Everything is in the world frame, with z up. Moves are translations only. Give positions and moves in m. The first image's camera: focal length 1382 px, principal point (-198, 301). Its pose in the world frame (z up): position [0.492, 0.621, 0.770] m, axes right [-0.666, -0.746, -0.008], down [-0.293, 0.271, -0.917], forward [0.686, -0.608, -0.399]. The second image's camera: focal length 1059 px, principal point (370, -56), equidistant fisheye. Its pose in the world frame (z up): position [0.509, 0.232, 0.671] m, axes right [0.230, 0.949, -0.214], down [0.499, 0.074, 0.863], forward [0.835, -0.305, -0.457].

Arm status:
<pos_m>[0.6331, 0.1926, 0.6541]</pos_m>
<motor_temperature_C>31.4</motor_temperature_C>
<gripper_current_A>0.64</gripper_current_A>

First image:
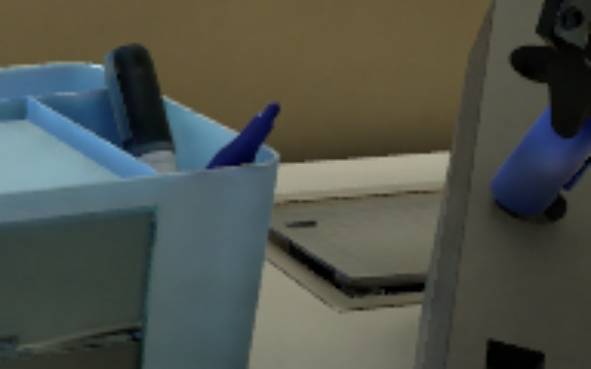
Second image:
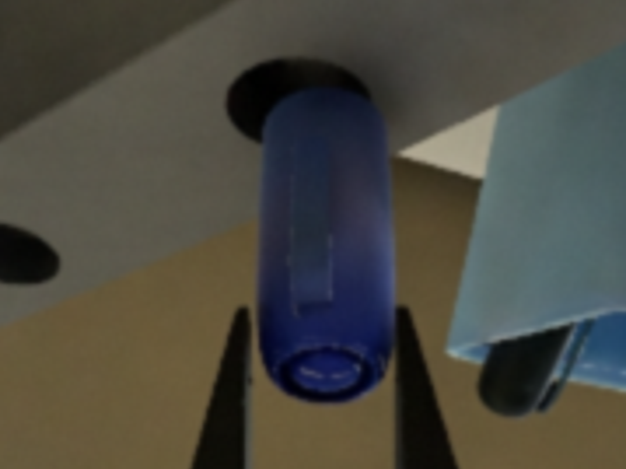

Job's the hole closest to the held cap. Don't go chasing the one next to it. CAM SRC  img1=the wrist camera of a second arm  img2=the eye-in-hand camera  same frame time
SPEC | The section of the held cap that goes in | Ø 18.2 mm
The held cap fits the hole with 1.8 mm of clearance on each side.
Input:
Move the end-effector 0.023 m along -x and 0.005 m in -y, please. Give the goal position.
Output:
[0.6101, 0.1876, 0.6541]
